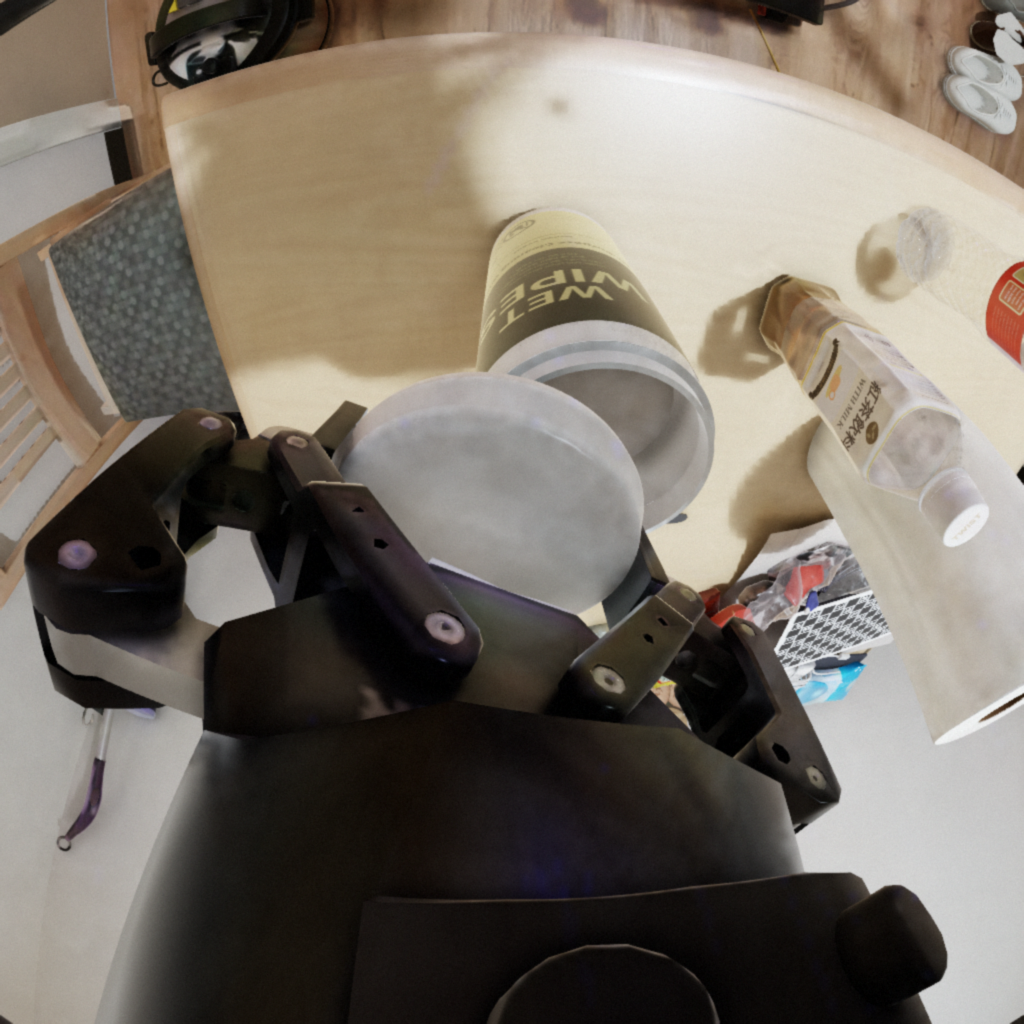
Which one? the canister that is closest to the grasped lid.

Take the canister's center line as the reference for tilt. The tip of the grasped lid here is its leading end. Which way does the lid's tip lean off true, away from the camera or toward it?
Away
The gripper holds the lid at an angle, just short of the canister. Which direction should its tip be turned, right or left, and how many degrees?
Left, 5 degrees
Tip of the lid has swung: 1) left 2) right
2
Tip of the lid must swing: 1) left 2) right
1
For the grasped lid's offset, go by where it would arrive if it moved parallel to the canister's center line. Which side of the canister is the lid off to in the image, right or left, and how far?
Left, 33.3 mm
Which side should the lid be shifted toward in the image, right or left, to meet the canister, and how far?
Right, 33.3 mm
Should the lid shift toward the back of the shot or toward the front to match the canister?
Toward the back
